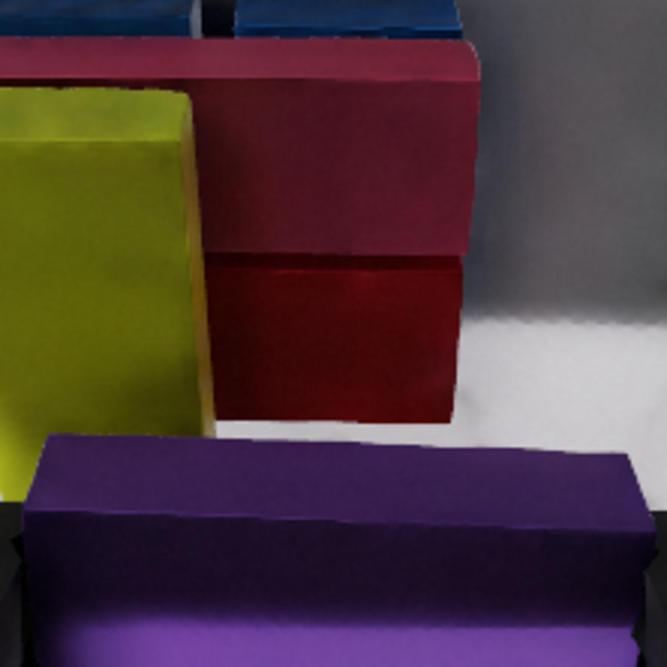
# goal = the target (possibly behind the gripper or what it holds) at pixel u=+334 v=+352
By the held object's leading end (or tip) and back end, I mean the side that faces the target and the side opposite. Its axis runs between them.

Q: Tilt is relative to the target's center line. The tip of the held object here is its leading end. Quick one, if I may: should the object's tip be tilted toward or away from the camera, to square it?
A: Toward
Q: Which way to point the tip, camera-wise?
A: Toward the camera.
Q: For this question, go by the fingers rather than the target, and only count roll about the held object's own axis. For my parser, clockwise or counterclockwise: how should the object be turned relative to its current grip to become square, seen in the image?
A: counterclockwise
